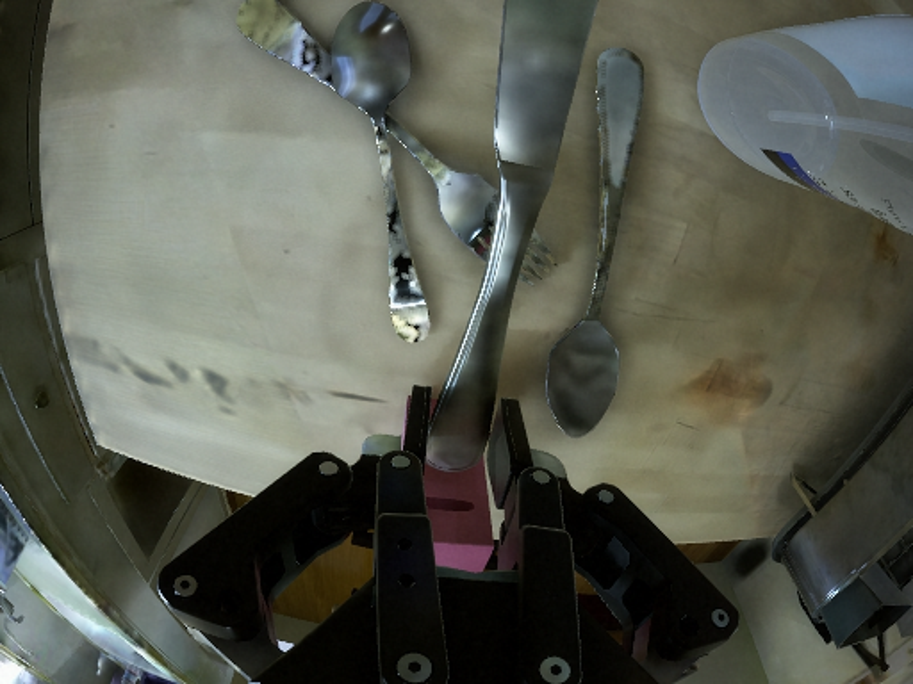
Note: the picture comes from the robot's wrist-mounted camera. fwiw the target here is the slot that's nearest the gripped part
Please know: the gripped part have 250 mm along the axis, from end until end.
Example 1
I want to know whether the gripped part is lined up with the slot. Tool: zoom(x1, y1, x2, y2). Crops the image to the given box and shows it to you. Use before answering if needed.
zoom(290, 190, 660, 560)
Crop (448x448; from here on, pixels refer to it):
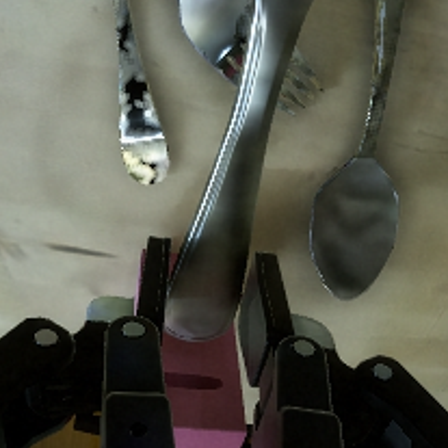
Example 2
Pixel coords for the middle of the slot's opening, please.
(186, 381)
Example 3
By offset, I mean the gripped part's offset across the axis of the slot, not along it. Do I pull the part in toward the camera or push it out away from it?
Pull it in toward the camera, 6.9 mm.
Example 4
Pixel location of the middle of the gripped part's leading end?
(191, 338)
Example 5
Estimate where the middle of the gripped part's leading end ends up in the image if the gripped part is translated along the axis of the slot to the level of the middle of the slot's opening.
(184, 365)
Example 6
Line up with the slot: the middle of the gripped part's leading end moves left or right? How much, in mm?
right, 2.3 mm
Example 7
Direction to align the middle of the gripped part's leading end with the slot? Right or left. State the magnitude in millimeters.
right, 2.3 mm
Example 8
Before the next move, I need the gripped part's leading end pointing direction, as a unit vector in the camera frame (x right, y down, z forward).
[-0.16, 0.76, 0.63]
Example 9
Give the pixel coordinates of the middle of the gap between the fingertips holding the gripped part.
(205, 271)
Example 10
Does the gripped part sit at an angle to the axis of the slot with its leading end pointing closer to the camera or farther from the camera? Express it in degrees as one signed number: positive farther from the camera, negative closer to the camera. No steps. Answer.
10.7
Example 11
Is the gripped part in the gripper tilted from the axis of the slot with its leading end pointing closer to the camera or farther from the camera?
farther
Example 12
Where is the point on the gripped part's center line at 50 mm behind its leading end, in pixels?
(217, 238)
